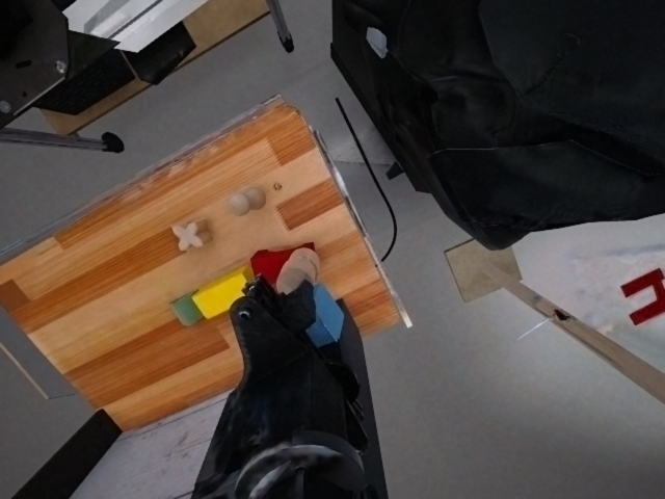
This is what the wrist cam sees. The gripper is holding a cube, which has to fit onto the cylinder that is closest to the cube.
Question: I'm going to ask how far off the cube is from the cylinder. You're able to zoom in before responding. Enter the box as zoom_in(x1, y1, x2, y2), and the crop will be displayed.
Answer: zoom_in(240, 220, 390, 370)
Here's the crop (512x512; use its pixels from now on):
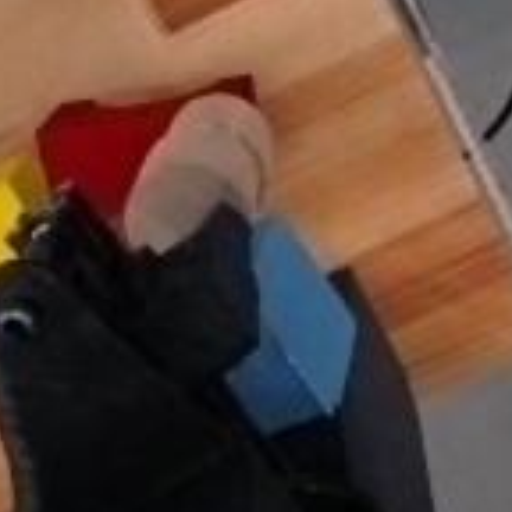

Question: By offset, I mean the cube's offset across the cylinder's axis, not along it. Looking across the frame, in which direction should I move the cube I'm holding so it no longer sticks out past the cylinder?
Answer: To the left.

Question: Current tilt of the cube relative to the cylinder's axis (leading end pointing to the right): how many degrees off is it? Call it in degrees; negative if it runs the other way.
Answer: 7

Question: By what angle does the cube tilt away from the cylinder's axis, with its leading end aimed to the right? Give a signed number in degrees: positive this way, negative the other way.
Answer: 7

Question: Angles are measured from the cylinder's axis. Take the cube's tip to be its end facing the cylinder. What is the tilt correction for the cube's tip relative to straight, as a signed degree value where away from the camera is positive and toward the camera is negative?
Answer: +11°
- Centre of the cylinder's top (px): [187, 222]
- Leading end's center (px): [258, 292]
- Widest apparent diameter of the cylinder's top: 127 px
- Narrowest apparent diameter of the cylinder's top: 116 px
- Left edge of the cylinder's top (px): [124, 208]
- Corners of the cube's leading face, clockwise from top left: [160, 262], [277, 206], [357, 321], [241, 370]
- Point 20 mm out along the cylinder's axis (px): [174, 260]
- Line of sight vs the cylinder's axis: 23 deg
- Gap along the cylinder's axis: 24.2 mm
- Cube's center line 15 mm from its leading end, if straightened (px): [253, 327]
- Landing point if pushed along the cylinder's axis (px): [264, 244]
